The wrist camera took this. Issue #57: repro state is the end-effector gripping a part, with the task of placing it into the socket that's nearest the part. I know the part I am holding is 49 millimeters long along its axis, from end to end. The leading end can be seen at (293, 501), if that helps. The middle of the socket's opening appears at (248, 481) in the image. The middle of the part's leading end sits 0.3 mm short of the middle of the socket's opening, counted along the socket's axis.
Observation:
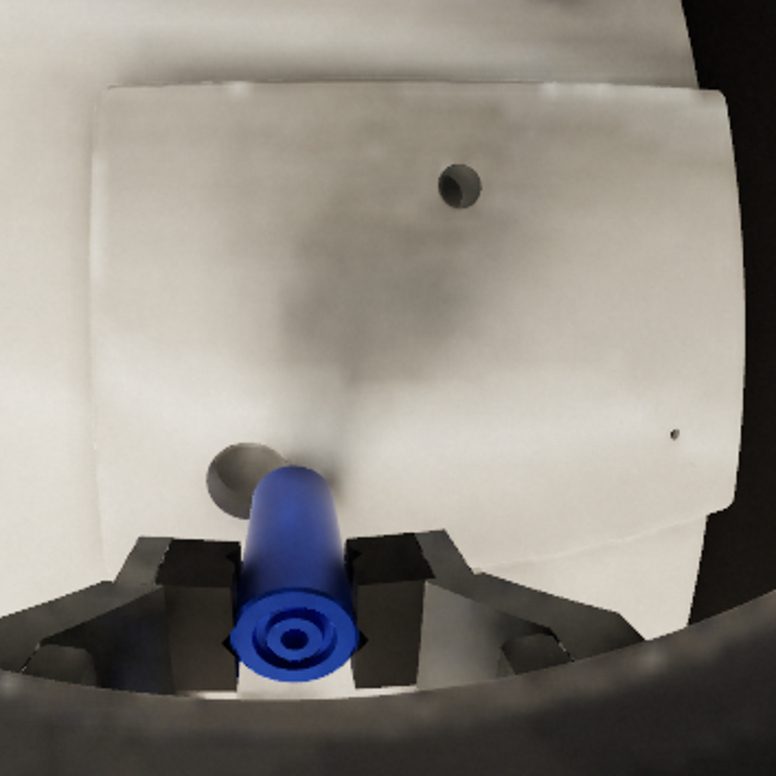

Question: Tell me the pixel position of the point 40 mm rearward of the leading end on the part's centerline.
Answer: (294, 603)
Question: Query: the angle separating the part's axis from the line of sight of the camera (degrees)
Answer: 22°
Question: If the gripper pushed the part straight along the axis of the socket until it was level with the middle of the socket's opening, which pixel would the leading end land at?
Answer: (293, 501)
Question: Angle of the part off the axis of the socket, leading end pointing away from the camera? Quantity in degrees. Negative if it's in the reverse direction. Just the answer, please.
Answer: -1
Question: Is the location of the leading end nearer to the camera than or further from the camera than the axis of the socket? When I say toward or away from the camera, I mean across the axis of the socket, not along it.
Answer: further
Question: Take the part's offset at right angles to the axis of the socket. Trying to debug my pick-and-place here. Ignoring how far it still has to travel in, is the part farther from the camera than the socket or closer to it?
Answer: Farther
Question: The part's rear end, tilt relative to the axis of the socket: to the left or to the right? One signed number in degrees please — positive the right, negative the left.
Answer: -1
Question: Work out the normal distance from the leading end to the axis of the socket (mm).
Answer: 9.7 mm
